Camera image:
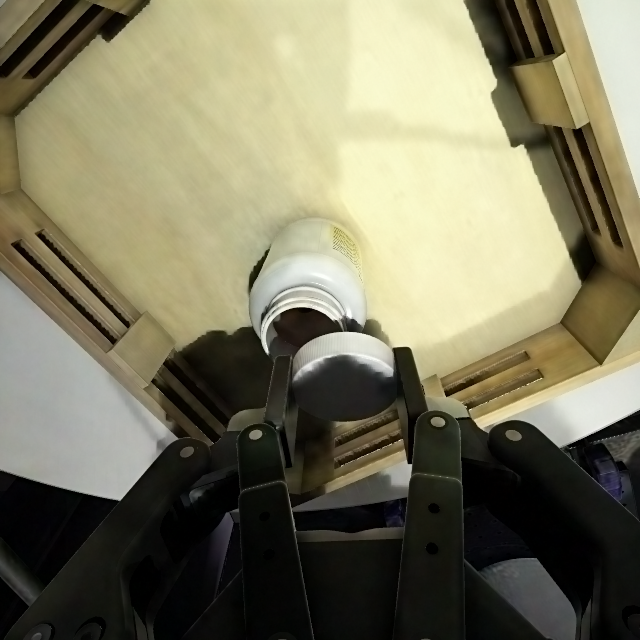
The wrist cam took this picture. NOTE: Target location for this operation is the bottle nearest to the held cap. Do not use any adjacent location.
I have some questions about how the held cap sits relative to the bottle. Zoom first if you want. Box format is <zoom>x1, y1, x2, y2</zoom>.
<zoom>220, 230, 540, 550</zoom>
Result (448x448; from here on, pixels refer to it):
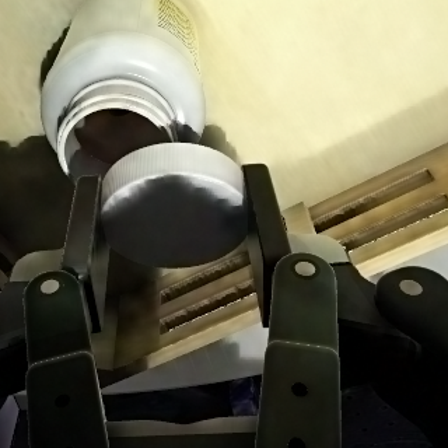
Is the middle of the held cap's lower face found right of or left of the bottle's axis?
right
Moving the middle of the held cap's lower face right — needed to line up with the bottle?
no
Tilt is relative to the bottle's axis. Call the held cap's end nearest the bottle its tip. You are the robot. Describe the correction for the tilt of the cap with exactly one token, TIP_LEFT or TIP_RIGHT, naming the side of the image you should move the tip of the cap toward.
TIP_RIGHT
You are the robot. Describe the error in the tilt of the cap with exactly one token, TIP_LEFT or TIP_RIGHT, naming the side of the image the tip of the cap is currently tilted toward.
TIP_LEFT
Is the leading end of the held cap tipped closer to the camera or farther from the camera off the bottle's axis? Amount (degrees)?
14 degrees closer
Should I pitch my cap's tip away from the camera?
Yes.
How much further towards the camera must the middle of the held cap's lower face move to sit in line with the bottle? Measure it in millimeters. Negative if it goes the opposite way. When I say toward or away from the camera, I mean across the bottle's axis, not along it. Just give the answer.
1.2
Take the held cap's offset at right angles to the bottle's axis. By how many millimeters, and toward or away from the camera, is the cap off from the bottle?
1.2 mm away from the camera.
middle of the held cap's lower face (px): (173, 194)
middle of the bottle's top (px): (116, 155)
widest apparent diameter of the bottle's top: 117 px
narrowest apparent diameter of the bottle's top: 99 px
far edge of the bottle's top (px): (114, 203)
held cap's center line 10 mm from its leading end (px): (175, 223)
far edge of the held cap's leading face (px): (167, 238)
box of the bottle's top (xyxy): [58, 103, 174, 203]
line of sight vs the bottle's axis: 32 degrees
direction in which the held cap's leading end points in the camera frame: [0.00, -0.68, 0.73]
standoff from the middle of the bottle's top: 16.4 mm
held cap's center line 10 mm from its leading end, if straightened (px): (174, 216)
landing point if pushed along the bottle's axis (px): (173, 163)
